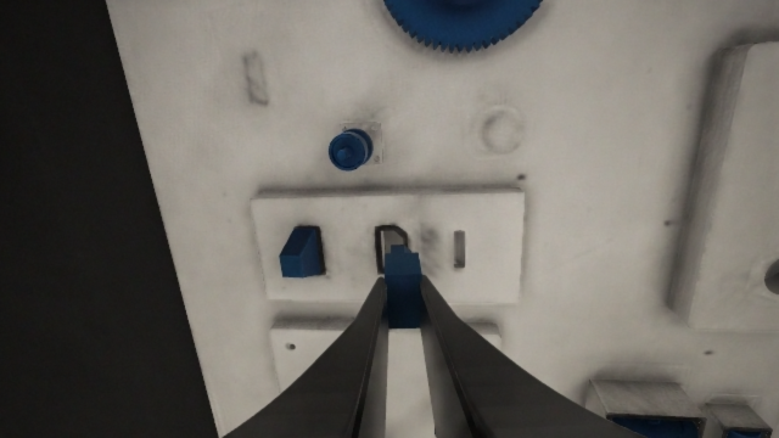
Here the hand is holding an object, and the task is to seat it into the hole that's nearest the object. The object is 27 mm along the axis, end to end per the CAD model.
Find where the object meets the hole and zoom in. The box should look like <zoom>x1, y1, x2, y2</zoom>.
<zoom>340, 180, 470, 310</zoom>
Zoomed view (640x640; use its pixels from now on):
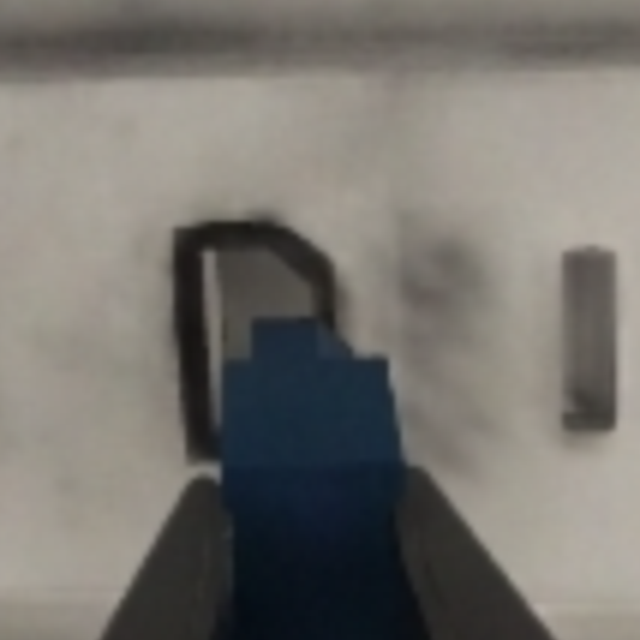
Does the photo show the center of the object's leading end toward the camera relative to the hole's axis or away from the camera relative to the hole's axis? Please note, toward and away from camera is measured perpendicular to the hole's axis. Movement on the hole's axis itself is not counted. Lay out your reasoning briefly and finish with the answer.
Leading end at [303, 410], hole at [260, 344]
Gap along the axis ≈ 14.3 mm
Pushed straight in, it lands at [319, 341]
Its miss has a component of 18.5 px toward the camera
Scale that way ≈ 10.44 px/mm
Offset = 18.5 / 10.44 = 1.8 mm
=> toward
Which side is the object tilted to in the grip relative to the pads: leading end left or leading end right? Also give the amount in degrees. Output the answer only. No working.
0°
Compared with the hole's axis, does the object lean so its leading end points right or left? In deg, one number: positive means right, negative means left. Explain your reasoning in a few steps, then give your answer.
Leading end at [303, 410]
20 mm back along its center line: [312, 547]
If it were straight, that would be at [276, 533]
The difference has a component of 38.1 px right
At about 14.31 px/mm, that's 38.1 / 14.31 = 2.7 mm
Its tail end leans asin(2.7 / 20) = 8° that way, so its leading end points left
=> -8
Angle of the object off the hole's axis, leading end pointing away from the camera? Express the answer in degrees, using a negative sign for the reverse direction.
-1
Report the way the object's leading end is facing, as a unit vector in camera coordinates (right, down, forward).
[0.00, -0.37, 0.93]
